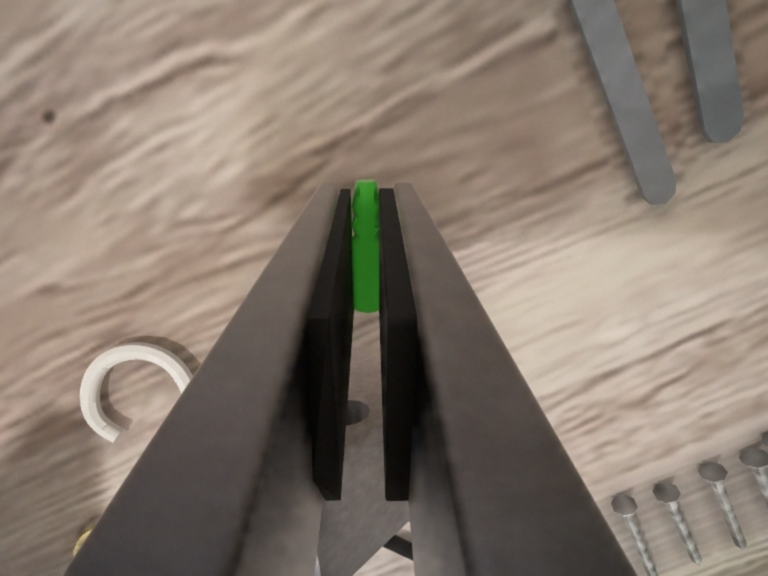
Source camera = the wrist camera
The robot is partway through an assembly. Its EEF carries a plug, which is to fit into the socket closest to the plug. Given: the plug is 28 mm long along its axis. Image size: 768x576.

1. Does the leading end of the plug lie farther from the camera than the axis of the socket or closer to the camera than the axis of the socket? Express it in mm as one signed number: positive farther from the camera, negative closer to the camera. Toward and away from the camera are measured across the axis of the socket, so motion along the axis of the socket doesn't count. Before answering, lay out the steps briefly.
Leading end at (367, 306), socket at (347, 412)
Gap along the axis ≈ 16.4 mm
Pushed straight in, it lands at (374, 371)
Its miss has a component of 36.5 px farther from the camera
Scale that way ≈ 2.26 px/mm
Offset = 36.5 / 2.26 = 16.2 mm
=> 16.2

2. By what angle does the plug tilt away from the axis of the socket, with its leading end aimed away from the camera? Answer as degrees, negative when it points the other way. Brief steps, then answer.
If it were straight, the plug would be seen about 73° from end-on
It's seen about 63° from end-on
Its back end leans 73 - 63 = 10° closer to the camera, so its leading end points farther from the camera
=> 10

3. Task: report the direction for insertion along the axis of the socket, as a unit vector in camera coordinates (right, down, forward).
[0.08, 0.96, 0.26]

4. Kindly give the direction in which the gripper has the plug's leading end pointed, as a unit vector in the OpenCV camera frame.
[0.00, 0.91, 0.41]

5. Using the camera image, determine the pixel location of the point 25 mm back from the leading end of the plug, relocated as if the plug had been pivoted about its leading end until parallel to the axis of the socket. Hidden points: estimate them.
(357, 194)

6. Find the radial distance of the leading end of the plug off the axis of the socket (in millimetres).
17.5 mm
